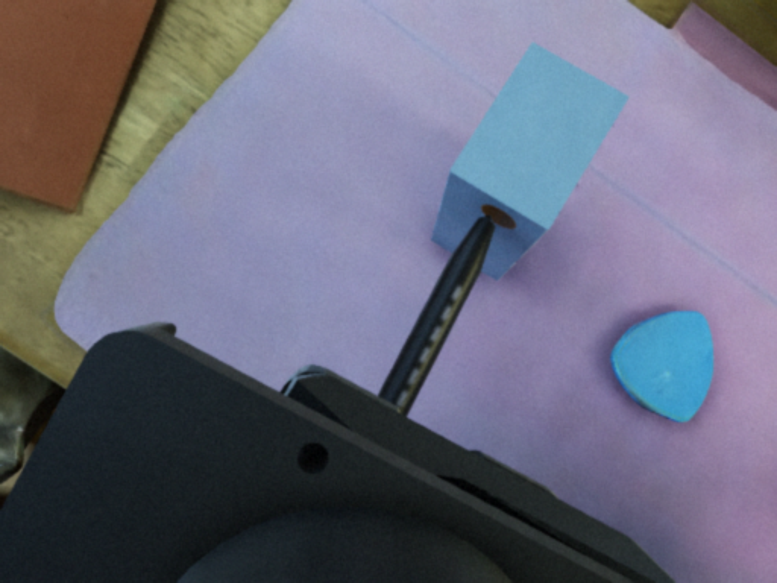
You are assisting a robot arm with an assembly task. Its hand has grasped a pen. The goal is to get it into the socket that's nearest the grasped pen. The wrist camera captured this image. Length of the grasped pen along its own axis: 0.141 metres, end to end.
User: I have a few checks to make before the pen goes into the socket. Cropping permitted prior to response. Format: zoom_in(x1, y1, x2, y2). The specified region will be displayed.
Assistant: zoom_in(360, 150, 520, 310)
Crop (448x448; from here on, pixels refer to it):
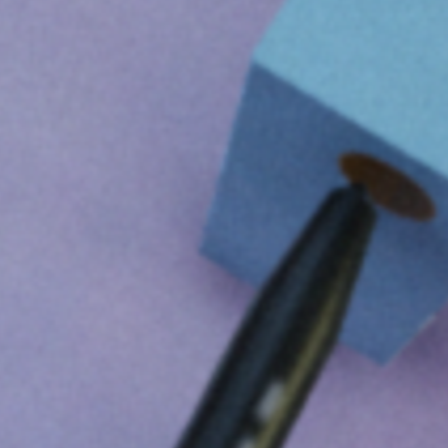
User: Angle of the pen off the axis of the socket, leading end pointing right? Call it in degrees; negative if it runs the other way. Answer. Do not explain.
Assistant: -5
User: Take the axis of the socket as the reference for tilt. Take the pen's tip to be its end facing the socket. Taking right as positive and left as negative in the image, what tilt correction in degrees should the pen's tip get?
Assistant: 5°
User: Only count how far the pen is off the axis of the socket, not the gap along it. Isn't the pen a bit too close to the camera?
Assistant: Yes
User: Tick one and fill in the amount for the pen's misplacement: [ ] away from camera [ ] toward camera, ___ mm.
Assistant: Toward camera, 2.1 mm
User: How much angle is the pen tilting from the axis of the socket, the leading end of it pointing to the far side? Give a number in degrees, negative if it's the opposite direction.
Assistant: -3
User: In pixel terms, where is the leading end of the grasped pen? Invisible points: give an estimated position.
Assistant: (364, 181)
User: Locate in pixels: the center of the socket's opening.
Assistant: (386, 186)
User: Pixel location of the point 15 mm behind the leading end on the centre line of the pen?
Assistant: (302, 303)
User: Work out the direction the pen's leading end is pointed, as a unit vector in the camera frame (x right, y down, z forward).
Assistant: [0.46, -0.88, 0.09]
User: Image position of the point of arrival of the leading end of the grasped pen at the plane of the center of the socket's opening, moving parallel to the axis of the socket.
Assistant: (371, 170)
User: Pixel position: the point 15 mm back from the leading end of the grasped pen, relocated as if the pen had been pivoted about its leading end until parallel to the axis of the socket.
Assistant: (293, 296)
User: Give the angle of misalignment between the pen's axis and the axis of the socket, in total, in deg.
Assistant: 6
